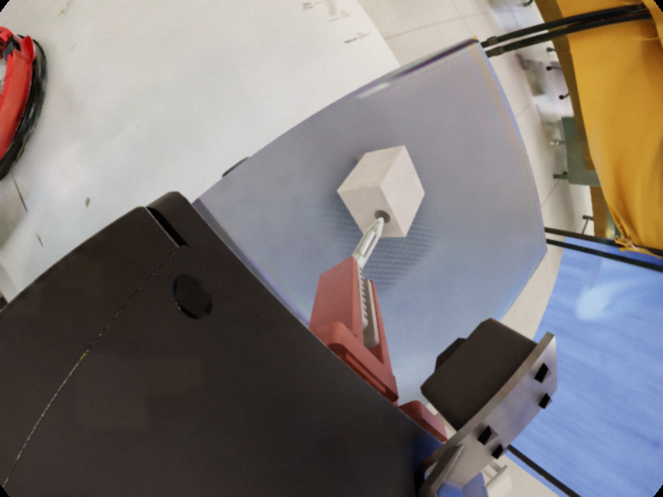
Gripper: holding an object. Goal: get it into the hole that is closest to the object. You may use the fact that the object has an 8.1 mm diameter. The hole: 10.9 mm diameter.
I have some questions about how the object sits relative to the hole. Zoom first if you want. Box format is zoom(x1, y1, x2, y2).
zoom(340, 180, 440, 280)
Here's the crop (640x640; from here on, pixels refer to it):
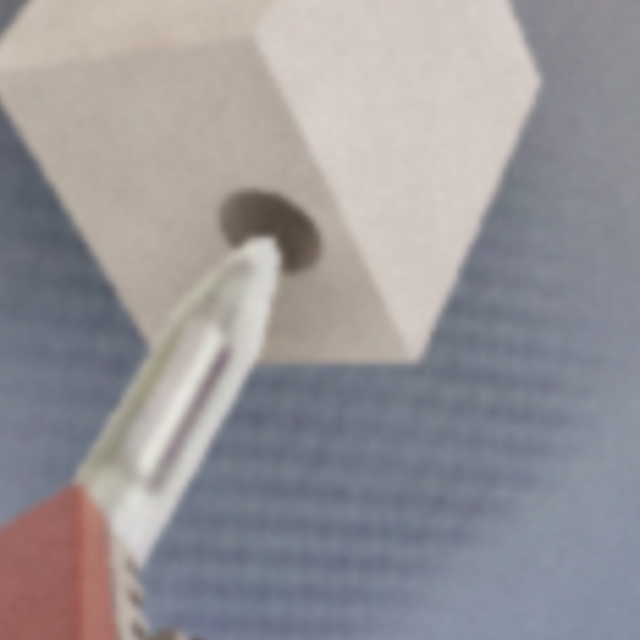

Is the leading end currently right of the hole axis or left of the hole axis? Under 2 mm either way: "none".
none

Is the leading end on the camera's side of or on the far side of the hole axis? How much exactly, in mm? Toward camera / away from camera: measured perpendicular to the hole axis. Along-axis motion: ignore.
camera's side, 5.6 mm

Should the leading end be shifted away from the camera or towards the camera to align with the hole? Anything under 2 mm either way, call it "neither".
away

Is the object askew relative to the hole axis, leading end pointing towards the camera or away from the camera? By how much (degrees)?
away, 6.4 deg

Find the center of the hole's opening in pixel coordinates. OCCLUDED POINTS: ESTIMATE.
[269, 232]

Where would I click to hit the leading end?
[269, 240]

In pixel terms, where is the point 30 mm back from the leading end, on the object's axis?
[142, 461]

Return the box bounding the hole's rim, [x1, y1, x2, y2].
[218, 189, 322, 273]

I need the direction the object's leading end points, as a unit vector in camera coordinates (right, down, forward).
[0.46, -0.67, 0.58]

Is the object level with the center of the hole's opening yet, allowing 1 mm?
no

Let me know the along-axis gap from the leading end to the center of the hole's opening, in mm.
5.6 mm

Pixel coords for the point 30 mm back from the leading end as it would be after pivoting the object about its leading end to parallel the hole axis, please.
[133, 482]

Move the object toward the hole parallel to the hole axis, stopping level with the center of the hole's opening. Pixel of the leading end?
[291, 200]
